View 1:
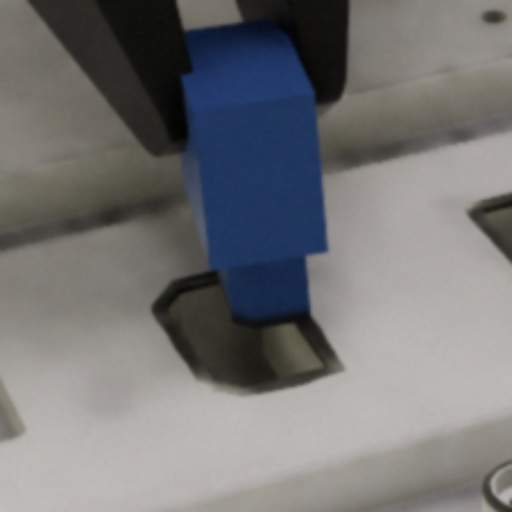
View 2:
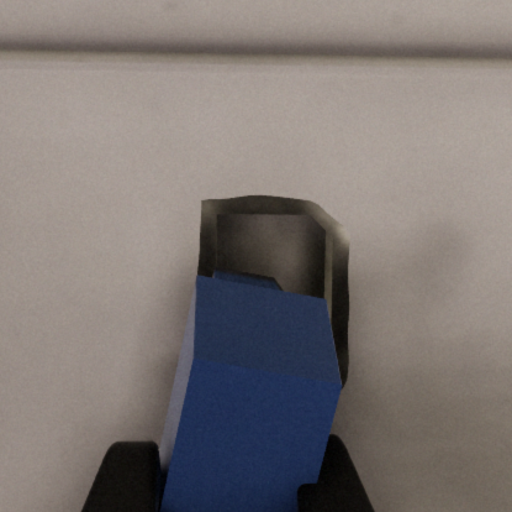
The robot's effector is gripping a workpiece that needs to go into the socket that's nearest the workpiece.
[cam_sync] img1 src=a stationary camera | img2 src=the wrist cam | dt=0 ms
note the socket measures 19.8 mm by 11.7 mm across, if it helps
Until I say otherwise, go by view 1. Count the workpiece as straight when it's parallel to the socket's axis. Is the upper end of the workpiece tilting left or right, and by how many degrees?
Left, 3 degrees
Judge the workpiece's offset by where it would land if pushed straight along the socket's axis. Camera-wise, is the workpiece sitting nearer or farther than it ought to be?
farther
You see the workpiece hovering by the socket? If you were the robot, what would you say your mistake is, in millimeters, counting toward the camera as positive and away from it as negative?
-5 mm
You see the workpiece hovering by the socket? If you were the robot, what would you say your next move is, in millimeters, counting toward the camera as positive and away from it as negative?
+5 mm
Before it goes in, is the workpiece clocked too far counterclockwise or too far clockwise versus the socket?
clockwise
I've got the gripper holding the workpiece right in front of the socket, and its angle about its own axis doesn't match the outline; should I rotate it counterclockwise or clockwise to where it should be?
Rotate it 11° counterclockwise.
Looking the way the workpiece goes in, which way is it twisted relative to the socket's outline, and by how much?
Clockwise, 11°
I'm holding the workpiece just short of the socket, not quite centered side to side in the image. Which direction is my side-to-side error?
Rightward.
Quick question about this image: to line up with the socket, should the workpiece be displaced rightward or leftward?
It should be displaced leftward.
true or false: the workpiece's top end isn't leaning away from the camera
false
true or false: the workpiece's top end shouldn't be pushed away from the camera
true
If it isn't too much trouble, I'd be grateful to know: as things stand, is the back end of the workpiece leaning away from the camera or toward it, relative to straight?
Away
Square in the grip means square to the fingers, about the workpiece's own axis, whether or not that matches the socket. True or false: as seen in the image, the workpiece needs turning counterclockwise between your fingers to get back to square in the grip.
True
